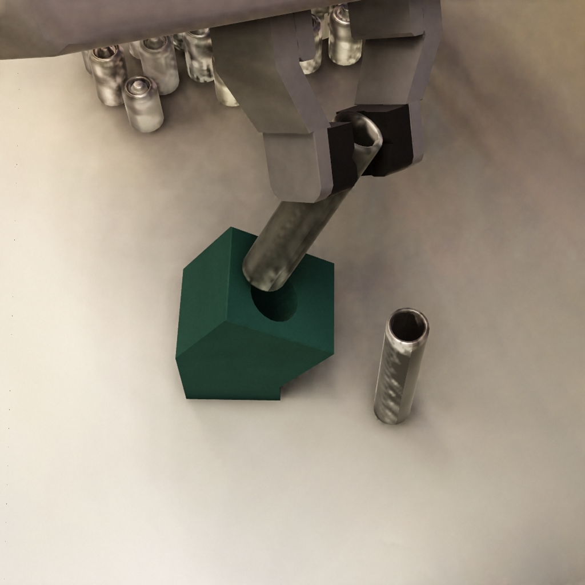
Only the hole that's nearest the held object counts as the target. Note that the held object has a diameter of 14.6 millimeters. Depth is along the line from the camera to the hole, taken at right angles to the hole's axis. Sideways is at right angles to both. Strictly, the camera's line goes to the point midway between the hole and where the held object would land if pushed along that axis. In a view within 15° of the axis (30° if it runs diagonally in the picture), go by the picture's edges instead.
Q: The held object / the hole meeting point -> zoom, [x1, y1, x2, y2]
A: [160, 180, 370, 390]
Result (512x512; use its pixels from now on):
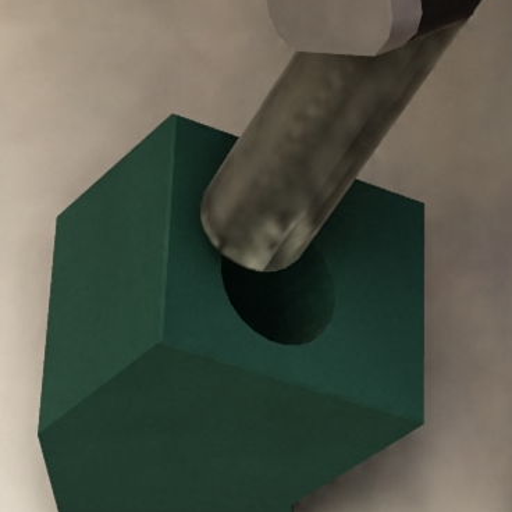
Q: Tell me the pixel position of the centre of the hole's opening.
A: [278, 282]
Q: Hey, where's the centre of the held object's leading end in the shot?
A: [251, 226]
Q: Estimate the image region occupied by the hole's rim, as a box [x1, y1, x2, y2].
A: [220, 219, 335, 345]
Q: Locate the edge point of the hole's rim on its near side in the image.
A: [237, 314]
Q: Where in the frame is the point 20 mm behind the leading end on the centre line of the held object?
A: [316, 128]
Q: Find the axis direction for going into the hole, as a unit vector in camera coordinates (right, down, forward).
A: [-0.54, 0.40, 0.74]
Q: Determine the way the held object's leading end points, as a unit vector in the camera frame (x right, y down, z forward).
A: [-0.41, 0.57, 0.71]
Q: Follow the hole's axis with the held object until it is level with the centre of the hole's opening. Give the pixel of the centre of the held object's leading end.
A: [239, 235]
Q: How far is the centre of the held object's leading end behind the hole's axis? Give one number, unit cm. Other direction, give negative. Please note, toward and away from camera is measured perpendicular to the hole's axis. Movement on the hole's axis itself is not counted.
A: -0.05
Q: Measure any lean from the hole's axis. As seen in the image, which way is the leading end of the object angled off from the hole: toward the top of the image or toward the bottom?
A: bottom
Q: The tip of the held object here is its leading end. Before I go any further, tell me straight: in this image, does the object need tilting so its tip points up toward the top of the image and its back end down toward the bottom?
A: Yes
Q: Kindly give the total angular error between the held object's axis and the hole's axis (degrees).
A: 12.5
